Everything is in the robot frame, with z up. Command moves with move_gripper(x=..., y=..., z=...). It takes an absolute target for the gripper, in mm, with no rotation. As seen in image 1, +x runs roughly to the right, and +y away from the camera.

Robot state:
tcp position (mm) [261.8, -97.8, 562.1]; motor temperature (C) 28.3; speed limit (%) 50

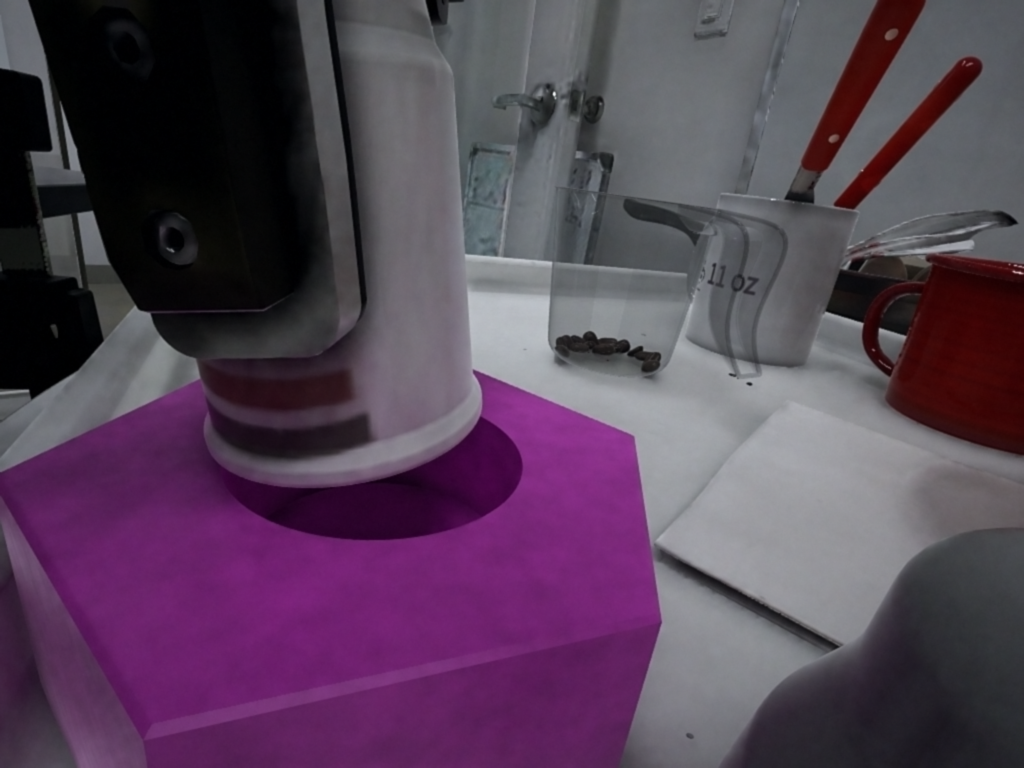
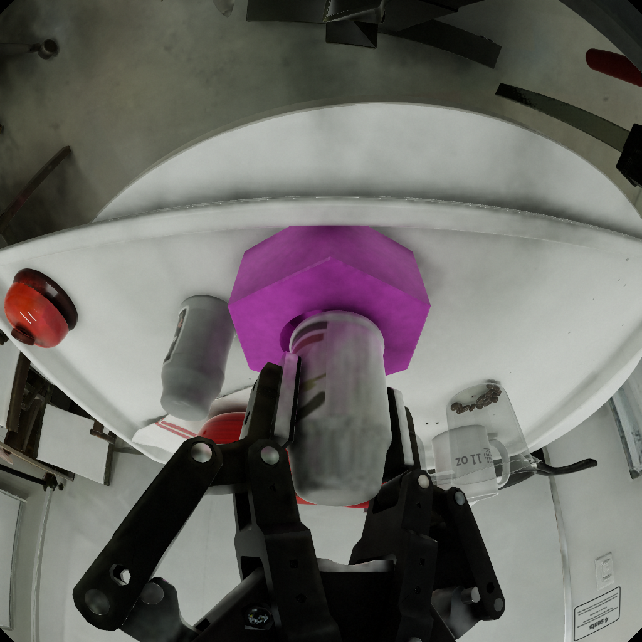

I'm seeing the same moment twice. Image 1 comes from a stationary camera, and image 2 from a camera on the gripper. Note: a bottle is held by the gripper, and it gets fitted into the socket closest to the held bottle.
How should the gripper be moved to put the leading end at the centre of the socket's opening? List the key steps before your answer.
Now at [261.8, -97.8, 562.1]
Move by [5.2, -2.4, -5.3]
x: 261.8 + 5.2 = 267.0
y: -97.8 - 2.4 = -100.2
z: 562.1 - 5.3 = 556.8
So: move_gripper(x=267.0, y=-100.2, z=556.8)
